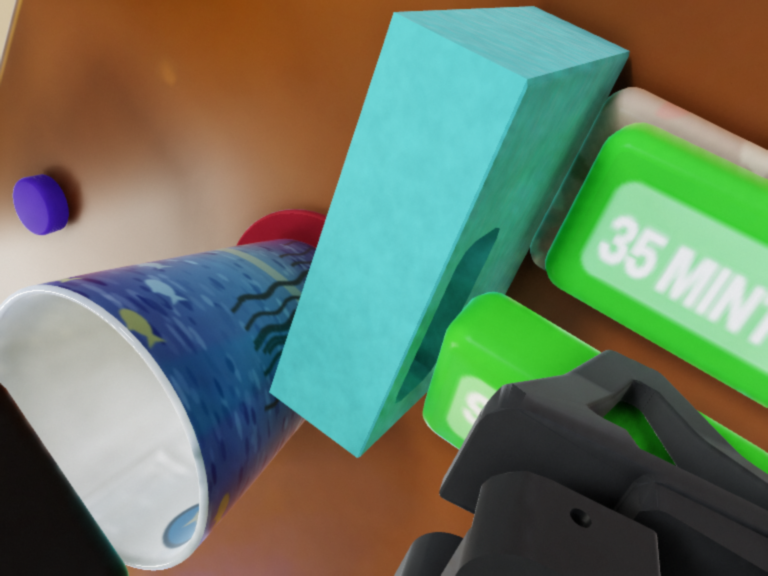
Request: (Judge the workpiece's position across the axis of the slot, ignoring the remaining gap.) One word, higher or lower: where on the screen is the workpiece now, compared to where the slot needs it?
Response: lower
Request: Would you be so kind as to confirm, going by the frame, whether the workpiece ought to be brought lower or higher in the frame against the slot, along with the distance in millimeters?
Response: Higher, 8.1 mm
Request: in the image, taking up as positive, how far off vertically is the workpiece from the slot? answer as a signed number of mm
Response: -8.1 mm
